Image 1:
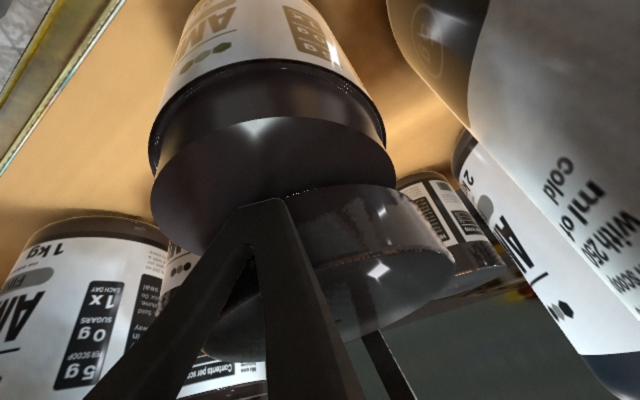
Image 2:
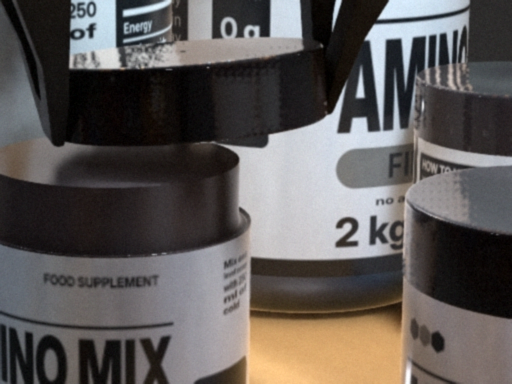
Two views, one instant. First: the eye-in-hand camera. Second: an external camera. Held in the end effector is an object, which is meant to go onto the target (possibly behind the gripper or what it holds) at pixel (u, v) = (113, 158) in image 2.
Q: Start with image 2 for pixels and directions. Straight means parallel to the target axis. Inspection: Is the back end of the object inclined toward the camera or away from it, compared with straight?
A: The back end is inclined 4° away from the camera.
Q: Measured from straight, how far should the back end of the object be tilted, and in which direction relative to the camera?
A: 4°, toward the camera
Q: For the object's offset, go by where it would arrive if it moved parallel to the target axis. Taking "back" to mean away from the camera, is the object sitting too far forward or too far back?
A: too far back
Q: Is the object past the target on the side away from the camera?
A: Yes
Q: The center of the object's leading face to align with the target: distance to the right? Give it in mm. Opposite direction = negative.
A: -25.4
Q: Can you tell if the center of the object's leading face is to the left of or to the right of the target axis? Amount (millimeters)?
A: Right, 25.4 mm
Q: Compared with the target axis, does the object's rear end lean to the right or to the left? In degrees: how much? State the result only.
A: Left, 5°
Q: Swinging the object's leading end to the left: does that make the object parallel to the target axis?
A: Yes
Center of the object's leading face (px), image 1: (320, 261)
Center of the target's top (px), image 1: (285, 216)
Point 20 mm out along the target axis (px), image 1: (293, 267)
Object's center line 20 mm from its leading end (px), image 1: (333, 308)
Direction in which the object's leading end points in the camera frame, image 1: [-0.26, -0.72, 0.64]
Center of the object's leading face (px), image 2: (190, 123)
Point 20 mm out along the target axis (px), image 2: (113, 98)
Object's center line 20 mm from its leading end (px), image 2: (185, 64)
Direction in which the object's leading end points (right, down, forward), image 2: [0.07, 0.98, 0.18]
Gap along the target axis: 9.6 mm
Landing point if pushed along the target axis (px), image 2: (189, 151)
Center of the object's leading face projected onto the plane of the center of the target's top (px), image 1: (315, 242)
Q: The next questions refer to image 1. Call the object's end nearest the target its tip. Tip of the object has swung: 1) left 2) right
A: 1
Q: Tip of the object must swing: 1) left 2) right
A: 2
